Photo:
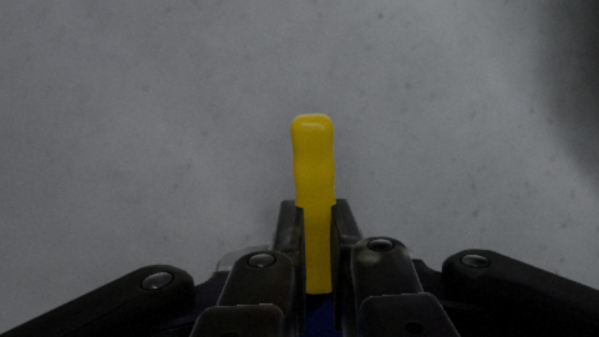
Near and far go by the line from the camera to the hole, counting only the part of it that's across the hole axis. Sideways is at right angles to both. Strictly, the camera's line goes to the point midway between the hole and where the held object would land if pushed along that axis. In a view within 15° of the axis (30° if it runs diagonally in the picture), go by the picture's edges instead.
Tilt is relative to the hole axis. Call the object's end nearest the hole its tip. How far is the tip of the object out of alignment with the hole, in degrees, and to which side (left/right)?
17 degrees, left

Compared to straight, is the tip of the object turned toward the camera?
Yes

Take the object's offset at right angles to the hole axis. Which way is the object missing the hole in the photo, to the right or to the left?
It's missing it to the right.
